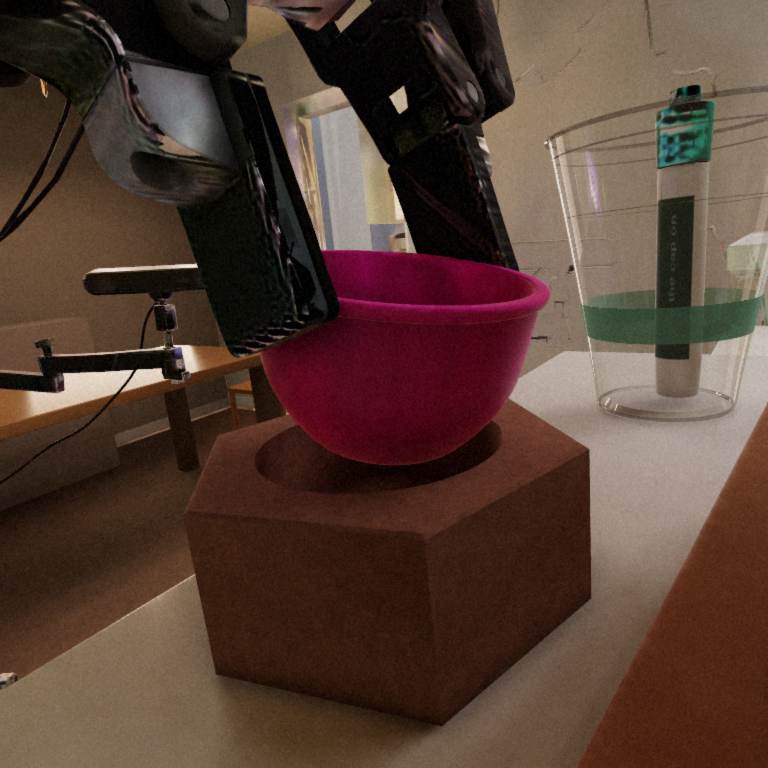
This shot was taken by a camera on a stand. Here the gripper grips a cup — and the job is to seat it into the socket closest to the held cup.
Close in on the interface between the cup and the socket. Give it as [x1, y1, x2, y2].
[190, 150, 620, 580]
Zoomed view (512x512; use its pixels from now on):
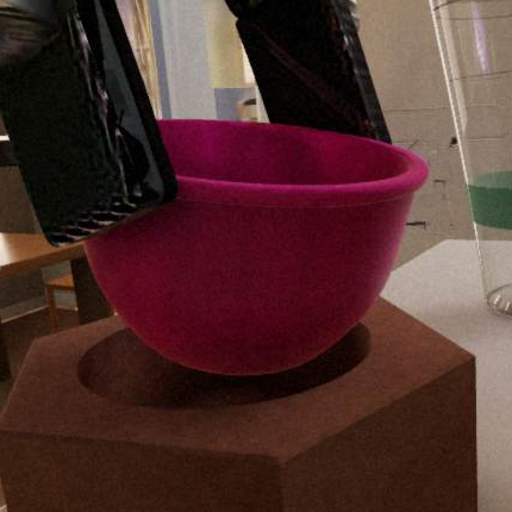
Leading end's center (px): [232, 331]
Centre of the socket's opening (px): [224, 345]
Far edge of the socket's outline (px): [220, 305]
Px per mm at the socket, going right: 5.2
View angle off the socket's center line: 70.6 deg
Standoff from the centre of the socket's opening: 3.5 mm
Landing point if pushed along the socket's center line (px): [234, 348]

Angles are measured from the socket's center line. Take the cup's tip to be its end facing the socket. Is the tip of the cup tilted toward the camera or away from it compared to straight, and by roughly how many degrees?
Away from the camera, 8.5°

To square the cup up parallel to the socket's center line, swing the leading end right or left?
Right

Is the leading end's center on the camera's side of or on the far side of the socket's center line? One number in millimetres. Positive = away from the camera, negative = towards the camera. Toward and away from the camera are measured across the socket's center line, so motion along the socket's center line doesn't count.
-2.8

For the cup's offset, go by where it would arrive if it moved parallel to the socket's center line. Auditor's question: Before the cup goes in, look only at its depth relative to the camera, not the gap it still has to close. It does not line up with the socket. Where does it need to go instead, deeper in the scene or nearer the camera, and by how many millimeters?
Deeper in the scene, 2.8 mm
